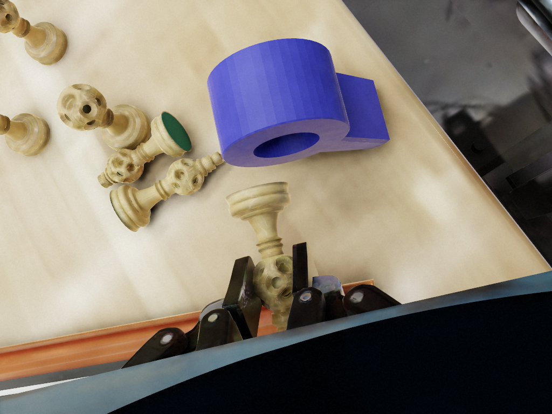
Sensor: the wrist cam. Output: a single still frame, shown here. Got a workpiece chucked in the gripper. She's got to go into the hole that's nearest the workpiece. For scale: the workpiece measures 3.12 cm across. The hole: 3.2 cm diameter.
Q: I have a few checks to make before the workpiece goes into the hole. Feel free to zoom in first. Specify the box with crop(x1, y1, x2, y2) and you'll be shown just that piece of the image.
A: crop(110, 80, 410, 380)
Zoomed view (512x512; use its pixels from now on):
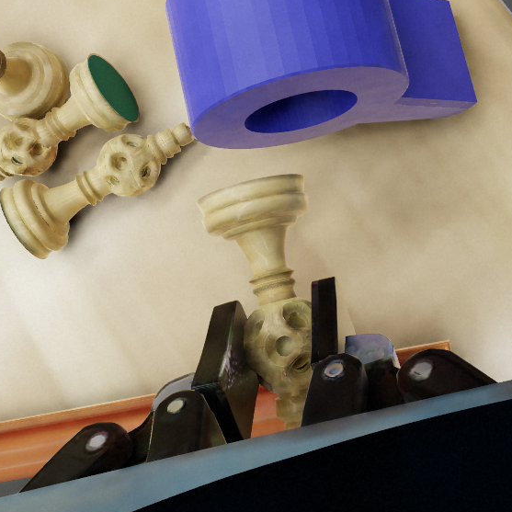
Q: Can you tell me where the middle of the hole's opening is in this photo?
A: [300, 112]
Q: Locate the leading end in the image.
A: [250, 190]
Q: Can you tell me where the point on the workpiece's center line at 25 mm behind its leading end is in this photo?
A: [271, 277]
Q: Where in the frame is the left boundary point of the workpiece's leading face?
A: [196, 204]
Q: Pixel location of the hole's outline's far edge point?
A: [302, 128]
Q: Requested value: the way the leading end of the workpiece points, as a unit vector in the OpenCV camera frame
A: [-0.24, -0.96, 0.13]
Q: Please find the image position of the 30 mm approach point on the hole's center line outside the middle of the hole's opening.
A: [325, 217]
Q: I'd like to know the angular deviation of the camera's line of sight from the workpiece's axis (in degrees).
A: 80
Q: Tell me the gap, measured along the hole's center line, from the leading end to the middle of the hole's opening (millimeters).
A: 17.1
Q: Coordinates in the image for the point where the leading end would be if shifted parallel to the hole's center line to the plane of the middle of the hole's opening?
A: [237, 133]
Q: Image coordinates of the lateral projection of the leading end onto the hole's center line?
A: [314, 171]
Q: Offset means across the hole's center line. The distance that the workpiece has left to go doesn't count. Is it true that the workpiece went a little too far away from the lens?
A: Yes
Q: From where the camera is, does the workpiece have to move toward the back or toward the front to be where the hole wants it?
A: front
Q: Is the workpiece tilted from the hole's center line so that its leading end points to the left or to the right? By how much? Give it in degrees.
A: 1° left
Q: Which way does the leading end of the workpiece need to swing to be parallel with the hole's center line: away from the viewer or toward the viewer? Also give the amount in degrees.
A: 2° away
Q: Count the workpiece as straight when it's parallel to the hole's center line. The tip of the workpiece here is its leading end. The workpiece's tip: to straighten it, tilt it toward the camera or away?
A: Away, by 2°.
